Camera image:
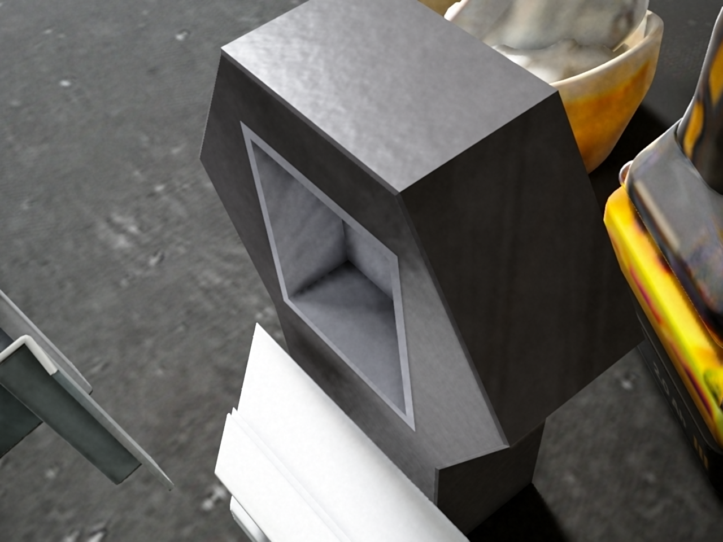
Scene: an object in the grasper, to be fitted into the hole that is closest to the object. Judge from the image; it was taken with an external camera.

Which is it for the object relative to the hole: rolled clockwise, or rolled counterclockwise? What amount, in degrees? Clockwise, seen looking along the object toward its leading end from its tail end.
0.8 degrees clockwise
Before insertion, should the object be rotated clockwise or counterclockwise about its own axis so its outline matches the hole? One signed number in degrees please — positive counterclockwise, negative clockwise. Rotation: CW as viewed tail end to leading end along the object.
0.8
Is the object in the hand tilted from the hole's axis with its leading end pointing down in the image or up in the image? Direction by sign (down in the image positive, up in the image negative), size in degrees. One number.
-7.8
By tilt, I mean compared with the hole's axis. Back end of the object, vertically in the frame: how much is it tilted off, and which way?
7.8°, down
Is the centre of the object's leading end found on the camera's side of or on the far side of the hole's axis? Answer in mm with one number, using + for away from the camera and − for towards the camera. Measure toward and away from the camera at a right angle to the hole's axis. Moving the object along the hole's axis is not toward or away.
-7
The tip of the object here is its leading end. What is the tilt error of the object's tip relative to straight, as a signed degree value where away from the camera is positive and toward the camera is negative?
-6.4°
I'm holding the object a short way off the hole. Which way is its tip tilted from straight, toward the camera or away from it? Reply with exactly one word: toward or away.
toward
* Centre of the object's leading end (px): (64, 363)
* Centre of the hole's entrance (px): (331, 282)
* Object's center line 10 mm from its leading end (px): (26, 395)
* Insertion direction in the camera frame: [0.78, -0.52, 0.35]
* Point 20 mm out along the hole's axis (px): (264, 326)
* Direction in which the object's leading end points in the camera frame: [0.73, -0.64, 0.23]
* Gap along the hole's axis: 63 mm
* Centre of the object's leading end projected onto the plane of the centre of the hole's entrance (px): (300, 216)
